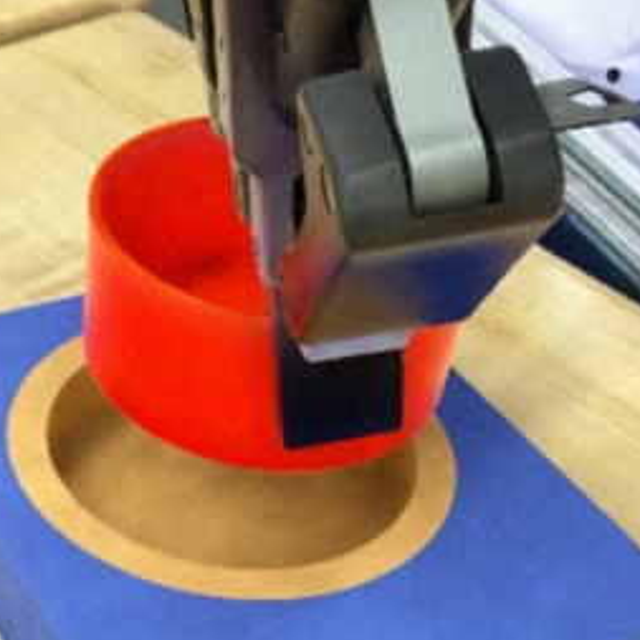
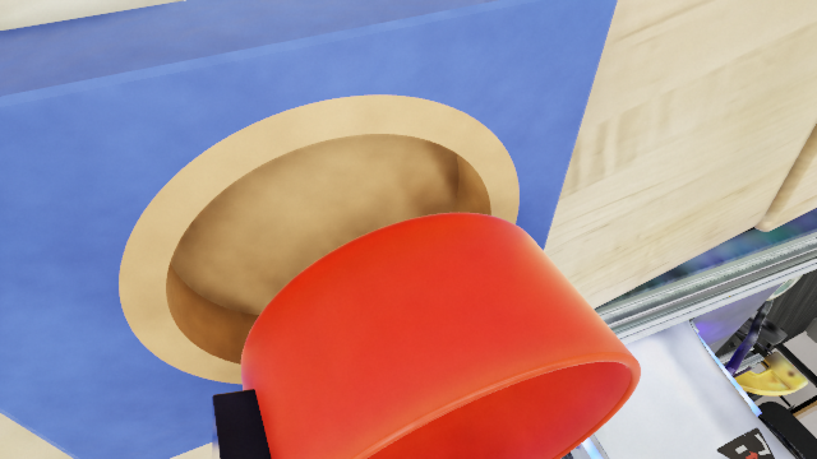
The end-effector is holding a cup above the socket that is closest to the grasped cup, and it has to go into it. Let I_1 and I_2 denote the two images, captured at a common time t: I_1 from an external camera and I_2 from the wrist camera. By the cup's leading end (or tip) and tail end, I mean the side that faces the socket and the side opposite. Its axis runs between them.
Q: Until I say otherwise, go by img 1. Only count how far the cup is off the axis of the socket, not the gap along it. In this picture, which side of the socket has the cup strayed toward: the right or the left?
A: It has strayed toward the right.
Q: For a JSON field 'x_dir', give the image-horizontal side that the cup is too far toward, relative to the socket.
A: right
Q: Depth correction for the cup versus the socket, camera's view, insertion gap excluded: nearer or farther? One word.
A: nearer
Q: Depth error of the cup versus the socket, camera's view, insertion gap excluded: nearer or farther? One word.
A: farther
